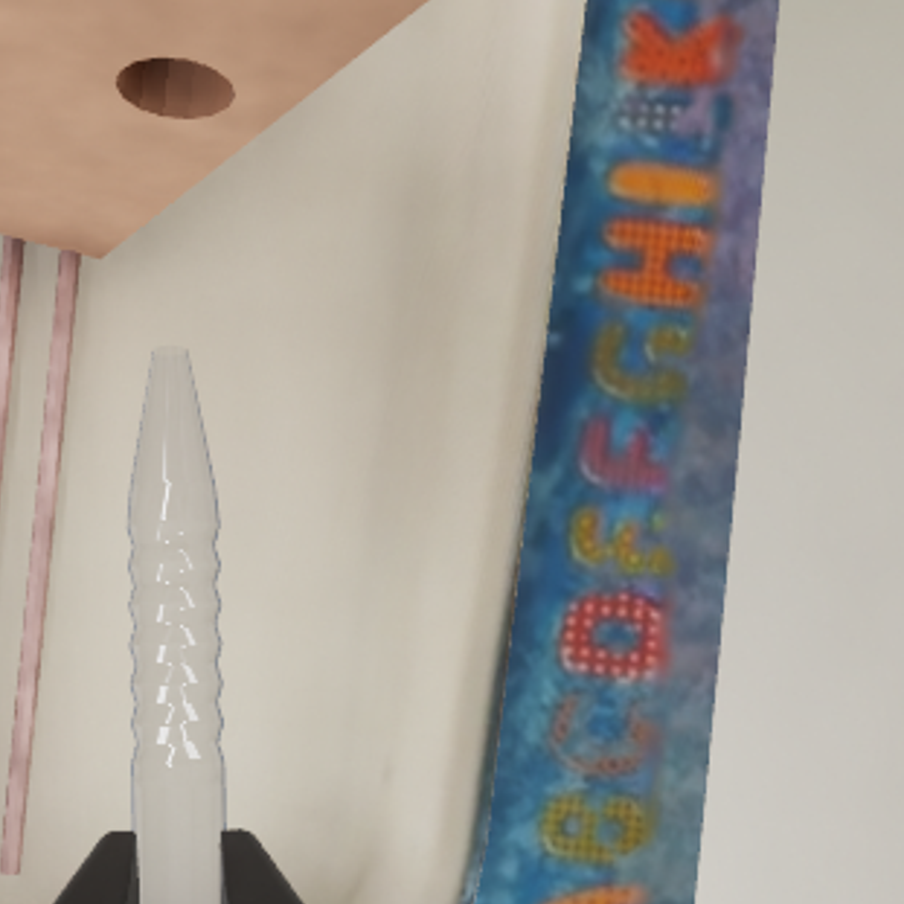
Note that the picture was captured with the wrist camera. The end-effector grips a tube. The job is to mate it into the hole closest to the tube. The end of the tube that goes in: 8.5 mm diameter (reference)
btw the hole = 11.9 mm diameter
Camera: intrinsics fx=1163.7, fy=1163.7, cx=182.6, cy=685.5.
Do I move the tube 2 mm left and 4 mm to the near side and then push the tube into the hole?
No. Swing the tube's rear end 7° left, pivoting on its leading end. Then make that move, and guide it straight in.
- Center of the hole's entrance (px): (175, 89)
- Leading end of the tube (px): (170, 350)
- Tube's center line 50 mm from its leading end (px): (179, 841)
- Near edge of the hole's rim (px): (177, 58)
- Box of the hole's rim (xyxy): [116, 57, 234, 118]
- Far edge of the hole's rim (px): (173, 118)
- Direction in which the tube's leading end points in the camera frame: [-0.02, -1.00, 0.00]
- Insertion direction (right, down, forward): [0.10, -1.00, -0.01]
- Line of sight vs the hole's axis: 64°
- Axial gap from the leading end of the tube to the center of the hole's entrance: 24 mm
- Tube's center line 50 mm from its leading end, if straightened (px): (122, 838)
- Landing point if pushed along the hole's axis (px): (193, 111)
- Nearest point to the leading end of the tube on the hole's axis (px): (151, 337)
